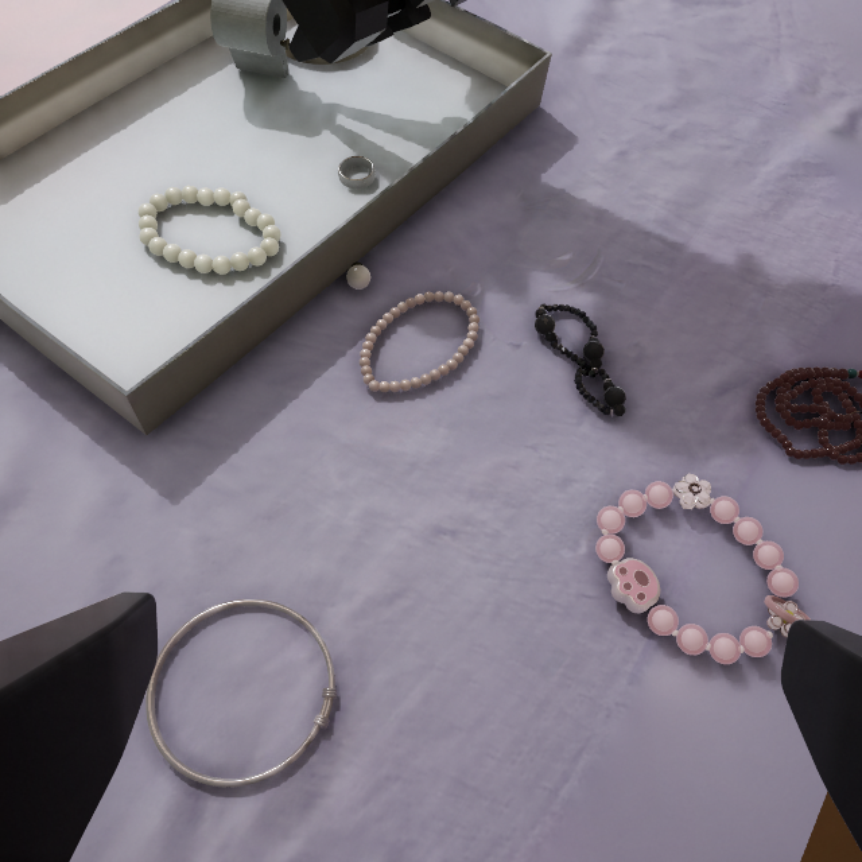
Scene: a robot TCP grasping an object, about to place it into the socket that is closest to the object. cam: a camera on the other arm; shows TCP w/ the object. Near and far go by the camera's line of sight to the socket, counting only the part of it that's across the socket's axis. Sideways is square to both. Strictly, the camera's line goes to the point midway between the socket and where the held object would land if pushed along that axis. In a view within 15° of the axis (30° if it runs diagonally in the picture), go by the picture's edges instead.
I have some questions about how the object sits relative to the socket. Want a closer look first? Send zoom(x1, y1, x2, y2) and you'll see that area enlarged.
zoom(210, 0, 350, 140)
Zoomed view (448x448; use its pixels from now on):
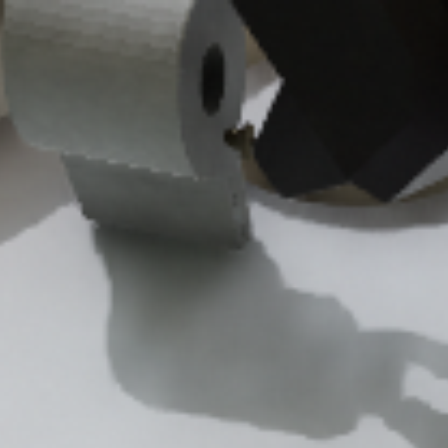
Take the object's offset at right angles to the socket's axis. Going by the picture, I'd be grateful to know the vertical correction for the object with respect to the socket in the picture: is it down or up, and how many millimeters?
Up, 9.4 mm
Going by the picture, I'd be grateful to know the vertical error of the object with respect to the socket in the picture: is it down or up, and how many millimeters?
Down, 9.4 mm
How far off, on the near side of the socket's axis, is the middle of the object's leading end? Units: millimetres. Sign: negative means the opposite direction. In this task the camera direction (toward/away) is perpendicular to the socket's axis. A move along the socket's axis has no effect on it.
-2.5
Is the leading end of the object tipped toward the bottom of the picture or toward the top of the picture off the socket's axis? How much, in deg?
up, 1.9 degrees
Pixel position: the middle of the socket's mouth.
(213, 79)
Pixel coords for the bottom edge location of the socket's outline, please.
(210, 116)
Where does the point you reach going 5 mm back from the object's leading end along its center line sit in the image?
(249, 141)
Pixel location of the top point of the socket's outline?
(216, 43)
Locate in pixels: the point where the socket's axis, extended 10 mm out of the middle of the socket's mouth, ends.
(262, 89)
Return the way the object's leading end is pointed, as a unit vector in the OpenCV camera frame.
[-0.97, -0.25, 0.05]
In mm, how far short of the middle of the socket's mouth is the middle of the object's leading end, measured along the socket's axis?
2.3 mm
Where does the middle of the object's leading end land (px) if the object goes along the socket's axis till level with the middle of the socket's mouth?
(213, 133)
